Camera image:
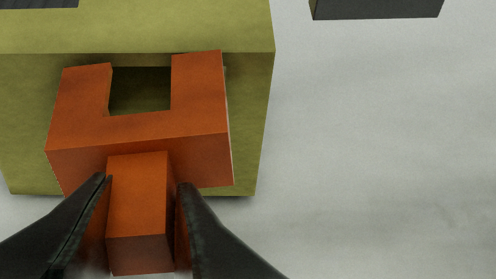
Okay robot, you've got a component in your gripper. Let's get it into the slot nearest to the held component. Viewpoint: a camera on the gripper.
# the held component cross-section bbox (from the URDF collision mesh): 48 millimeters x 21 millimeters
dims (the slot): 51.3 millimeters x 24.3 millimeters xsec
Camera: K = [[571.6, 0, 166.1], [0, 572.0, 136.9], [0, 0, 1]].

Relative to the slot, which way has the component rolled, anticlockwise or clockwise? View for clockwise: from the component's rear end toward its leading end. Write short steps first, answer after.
Across its leading end, its midline runs from (72, 93) to (224, 76)
Matched to the slot, that would run from (70, 86) to (224, 84)
So it's rolled about 7° anticlockwise
=> anticlockwise
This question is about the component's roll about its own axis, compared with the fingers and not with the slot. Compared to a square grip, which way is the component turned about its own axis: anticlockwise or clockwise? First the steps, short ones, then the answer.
Across its leading end, its midline runs from (72, 93) to (224, 76)
Square in the fingers, that would run from (69, 83) to (224, 86)
So it's rolled about 10° anticlockwise
=> anticlockwise
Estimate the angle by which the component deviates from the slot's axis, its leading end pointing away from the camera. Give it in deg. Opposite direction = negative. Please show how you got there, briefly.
Leading end at (147, 85)
50 mm back along its center line: (138, 213)
If it were straight, that would be at (136, 223)
The difference has a component of 9.2 px nearer to the camera
At about 2.14 px/mm, that's 9.2 / 2.14 = 4.3 mm
Its rear end leans asin(4.3 / 50) = 5° that way, so its leading end points further from the camera
=> +5
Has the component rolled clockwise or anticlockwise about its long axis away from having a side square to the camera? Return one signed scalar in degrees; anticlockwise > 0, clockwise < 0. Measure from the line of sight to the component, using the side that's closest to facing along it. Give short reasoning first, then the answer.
Across its leading end, its midline runs from (72, 93) to (224, 76)
Square to the camera, that would run from (69, 79) to (223, 90)
So it's rolled about 13° anticlockwise
=> +13
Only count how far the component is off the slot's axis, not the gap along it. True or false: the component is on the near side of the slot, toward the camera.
True
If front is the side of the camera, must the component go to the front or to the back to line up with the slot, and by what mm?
To the back, 9.9 mm.
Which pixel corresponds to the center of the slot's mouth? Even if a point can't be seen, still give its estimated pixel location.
(146, 93)
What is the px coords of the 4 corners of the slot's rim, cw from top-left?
(63, 66), (226, 66), (223, 118), (75, 118)
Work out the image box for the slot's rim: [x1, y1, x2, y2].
[63, 66, 226, 118]
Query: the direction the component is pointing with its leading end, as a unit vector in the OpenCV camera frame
[0.02, -0.70, 0.71]
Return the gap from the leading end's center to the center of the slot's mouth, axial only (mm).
6.0 mm
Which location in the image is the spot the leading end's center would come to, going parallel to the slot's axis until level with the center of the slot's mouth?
(148, 71)
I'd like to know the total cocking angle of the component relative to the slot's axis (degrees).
5°
